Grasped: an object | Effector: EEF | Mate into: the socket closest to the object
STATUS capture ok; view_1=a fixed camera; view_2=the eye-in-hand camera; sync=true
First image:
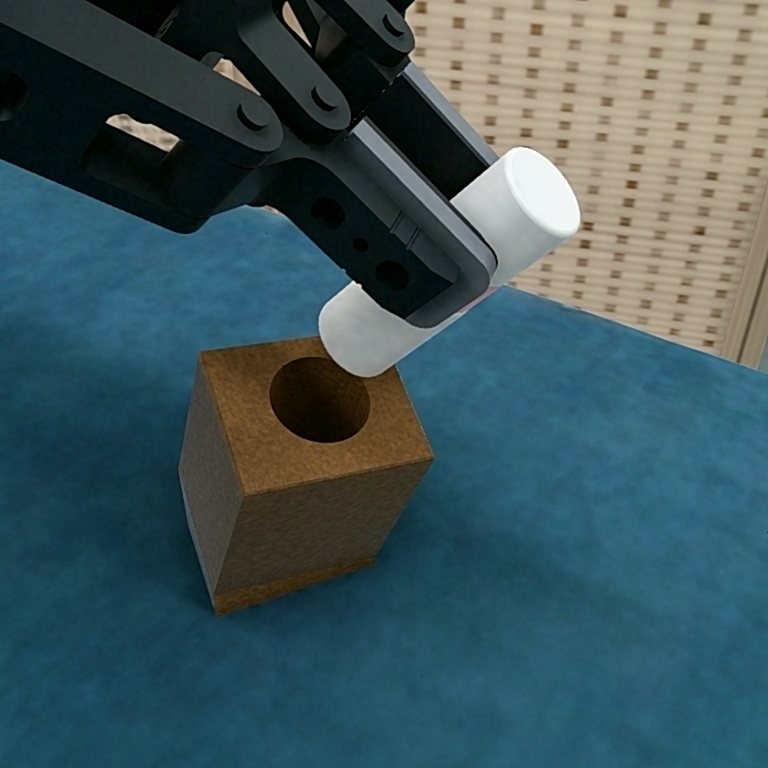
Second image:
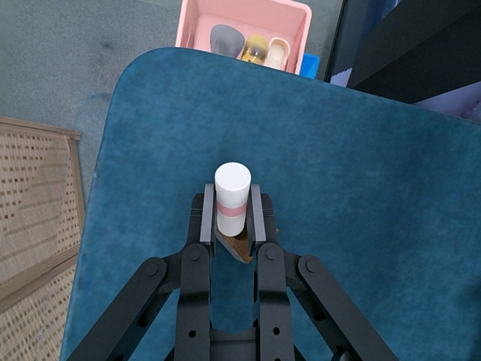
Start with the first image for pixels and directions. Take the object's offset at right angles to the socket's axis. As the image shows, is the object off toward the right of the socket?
Yes
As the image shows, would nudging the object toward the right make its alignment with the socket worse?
Yes
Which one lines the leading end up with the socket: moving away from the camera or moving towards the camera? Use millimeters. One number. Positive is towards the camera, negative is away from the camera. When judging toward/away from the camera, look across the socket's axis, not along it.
11
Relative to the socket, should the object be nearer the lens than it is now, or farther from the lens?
Nearer
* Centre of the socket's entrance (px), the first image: (320, 398)
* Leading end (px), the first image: (352, 339)
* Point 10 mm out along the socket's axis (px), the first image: (329, 373)
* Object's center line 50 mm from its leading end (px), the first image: (508, 219)
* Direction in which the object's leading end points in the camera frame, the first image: [-0.62, 0.43, 0.66]
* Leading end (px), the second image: (230, 224)
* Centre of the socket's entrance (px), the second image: (243, 225)
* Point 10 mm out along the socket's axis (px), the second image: (245, 225)
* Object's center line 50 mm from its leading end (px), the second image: (232, 185)
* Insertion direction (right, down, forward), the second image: [-0.19, 0.25, 0.95]
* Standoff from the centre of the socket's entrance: 10 mm
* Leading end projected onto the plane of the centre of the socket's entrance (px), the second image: (228, 225)
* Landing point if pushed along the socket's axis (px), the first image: (342, 364)
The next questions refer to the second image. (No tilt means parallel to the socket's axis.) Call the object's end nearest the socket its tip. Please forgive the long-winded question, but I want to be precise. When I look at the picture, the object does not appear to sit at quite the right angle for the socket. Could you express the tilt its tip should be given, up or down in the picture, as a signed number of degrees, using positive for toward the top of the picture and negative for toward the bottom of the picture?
+22°
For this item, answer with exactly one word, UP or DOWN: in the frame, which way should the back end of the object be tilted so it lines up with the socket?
DOWN
